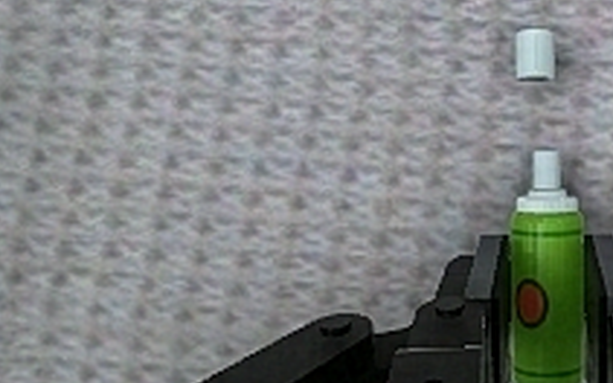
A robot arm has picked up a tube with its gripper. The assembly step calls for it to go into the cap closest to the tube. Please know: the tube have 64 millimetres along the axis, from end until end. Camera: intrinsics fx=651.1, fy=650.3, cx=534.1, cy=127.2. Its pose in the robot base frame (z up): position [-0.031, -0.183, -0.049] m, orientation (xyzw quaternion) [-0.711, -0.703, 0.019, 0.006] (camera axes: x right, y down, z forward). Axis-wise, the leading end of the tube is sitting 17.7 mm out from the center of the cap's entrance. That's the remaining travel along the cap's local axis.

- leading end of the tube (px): [546, 151]
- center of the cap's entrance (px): [535, 78]
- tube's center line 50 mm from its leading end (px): [548, 359]
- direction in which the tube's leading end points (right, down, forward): [-0.01, -1.00, 0.04]
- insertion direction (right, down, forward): [-0.01, -1.00, 0.04]
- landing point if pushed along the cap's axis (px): [545, 79]
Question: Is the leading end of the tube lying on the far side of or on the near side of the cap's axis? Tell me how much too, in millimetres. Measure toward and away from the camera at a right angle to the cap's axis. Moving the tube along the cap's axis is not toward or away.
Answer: Can't tell exactly from this view: somewhere between 2 mm to the near side and 24 mm to the far side. A closer look or another angle would help.
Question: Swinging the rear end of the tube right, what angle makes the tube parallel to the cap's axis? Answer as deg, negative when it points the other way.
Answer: 0
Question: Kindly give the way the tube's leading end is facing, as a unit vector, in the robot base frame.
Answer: [-1.00, 0.00, 0.00]
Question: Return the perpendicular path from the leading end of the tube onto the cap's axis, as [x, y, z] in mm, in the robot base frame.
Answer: [0.0, -2.6, 1.7]
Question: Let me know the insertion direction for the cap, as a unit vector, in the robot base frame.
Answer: [-1.00, 0.00, 0.00]
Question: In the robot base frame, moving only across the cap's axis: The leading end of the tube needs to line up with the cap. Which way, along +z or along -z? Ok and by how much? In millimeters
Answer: Can't tell exactly from this view: somewhere between 9 mm -z and 17 mm +z. I'd look again from closer, or from another side.
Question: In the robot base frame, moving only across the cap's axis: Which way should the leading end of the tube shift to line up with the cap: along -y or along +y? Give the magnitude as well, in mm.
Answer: -y, 3 mm
